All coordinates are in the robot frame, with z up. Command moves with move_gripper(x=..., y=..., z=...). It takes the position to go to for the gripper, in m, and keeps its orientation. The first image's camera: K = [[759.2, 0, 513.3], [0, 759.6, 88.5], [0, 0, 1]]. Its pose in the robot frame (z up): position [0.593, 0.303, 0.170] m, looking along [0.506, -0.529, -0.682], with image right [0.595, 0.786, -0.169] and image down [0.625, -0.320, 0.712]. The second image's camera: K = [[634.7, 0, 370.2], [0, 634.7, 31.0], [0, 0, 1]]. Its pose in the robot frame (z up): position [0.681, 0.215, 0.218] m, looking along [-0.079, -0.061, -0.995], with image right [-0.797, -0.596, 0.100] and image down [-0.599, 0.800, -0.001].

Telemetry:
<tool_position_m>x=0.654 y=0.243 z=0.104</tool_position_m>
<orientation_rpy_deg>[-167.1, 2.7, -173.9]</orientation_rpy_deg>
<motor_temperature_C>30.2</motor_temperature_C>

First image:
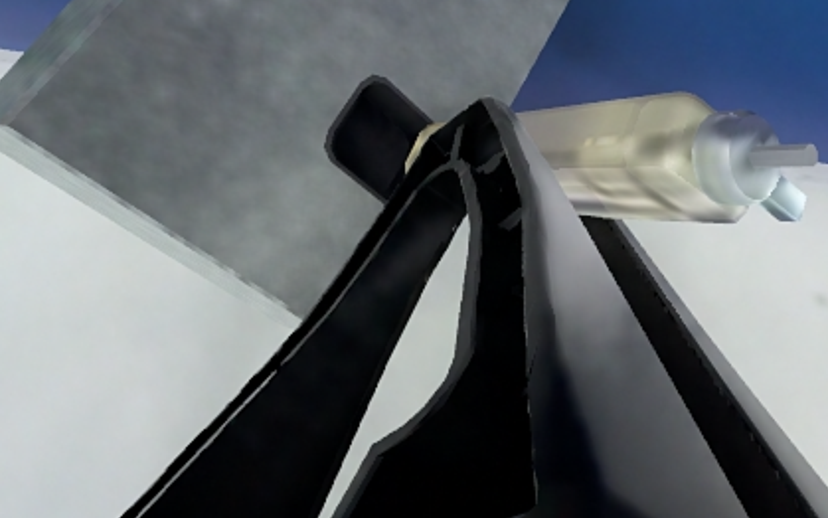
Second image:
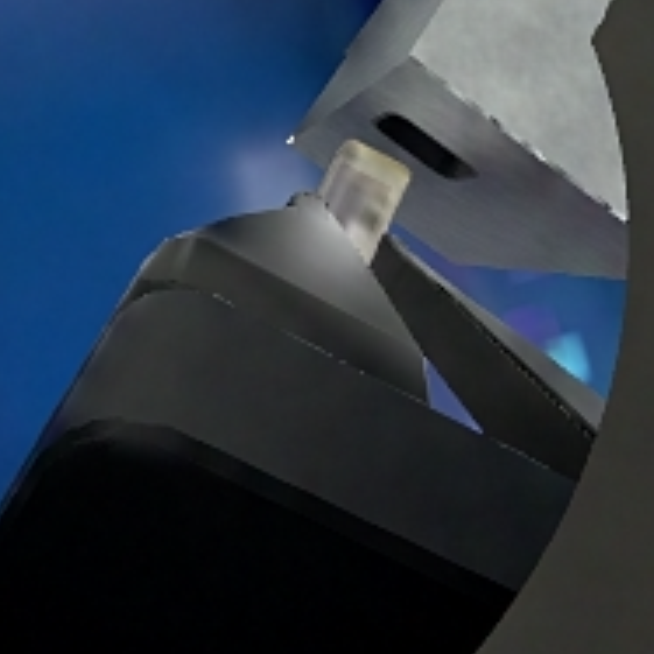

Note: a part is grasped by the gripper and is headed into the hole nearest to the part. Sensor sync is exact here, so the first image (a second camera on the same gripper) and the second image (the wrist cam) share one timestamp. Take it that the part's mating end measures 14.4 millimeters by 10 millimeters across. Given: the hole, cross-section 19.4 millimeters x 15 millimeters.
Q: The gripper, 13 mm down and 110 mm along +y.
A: move_gripper(x=0.654, y=0.353, z=0.091)
